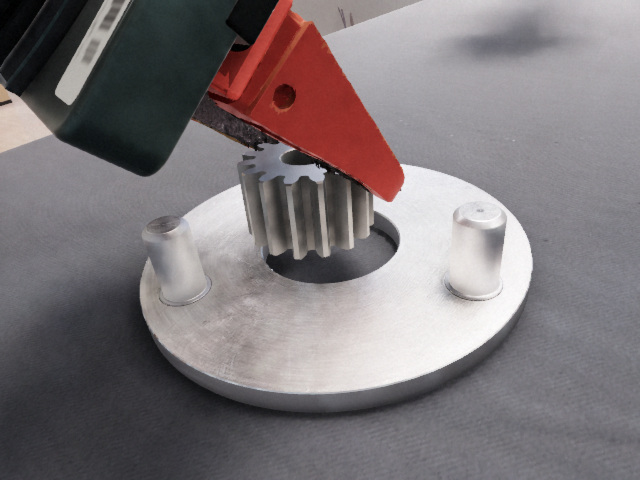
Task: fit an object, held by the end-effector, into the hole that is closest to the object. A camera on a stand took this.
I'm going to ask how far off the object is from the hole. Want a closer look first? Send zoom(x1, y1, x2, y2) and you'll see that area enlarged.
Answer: zoom(170, 100, 460, 390)
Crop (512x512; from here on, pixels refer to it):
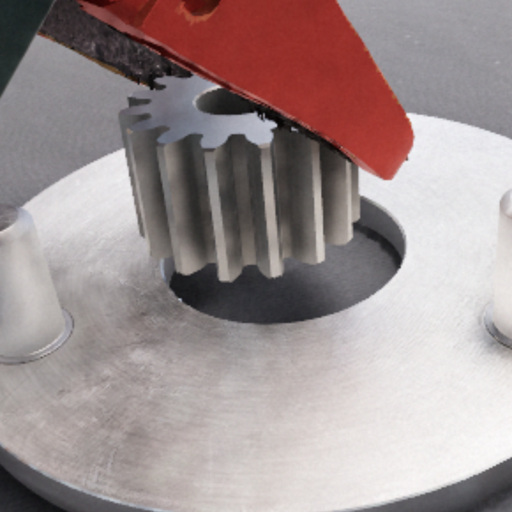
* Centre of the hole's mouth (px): (282,246)
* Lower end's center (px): (249,220)
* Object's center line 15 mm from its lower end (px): (242,150)
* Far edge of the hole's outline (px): (273,187)
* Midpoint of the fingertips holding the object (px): (278,137)
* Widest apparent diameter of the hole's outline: 243 px
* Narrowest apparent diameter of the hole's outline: 134 px
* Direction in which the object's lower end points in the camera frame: [0.08, 0.85, 0.52]
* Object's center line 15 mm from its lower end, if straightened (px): (240,152)
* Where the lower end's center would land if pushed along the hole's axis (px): (256,268)
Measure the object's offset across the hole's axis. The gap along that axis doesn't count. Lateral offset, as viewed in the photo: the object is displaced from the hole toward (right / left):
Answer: Left
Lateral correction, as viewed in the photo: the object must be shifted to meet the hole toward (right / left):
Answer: Right
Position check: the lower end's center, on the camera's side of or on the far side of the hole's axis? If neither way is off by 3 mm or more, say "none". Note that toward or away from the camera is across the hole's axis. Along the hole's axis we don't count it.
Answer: Camera's side
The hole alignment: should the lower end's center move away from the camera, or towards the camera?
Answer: Away
